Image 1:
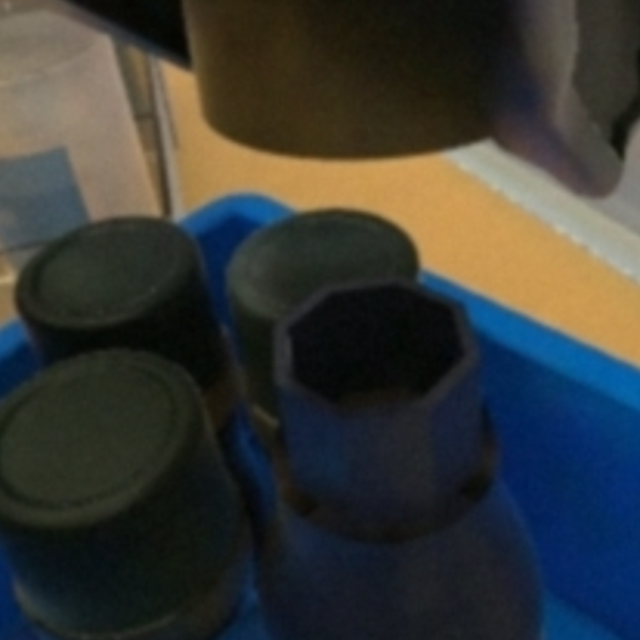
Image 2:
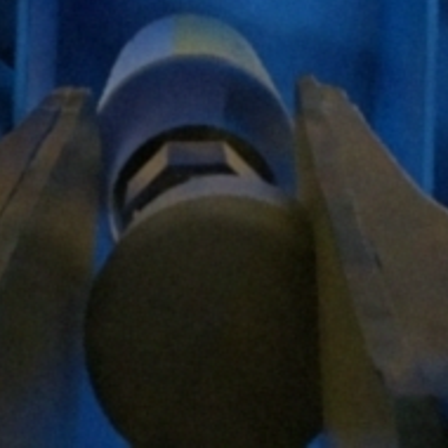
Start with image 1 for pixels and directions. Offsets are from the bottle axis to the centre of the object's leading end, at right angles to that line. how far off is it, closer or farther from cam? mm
closer, 1.4 mm
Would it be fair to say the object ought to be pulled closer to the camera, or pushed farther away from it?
pushed
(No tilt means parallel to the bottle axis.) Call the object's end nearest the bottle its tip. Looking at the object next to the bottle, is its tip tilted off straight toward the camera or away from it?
Its tip is tilted off toward the camera.
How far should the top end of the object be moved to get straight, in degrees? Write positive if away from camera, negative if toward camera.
-7°
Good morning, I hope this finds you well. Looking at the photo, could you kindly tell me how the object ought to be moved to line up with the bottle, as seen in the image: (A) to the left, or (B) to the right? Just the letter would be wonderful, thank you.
A
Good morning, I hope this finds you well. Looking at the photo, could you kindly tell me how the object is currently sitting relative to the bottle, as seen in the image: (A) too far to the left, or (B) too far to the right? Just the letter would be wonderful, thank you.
B
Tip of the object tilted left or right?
Left
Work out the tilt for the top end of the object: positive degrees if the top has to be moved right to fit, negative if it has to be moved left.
-2°
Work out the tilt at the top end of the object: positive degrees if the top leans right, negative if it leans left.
+2°
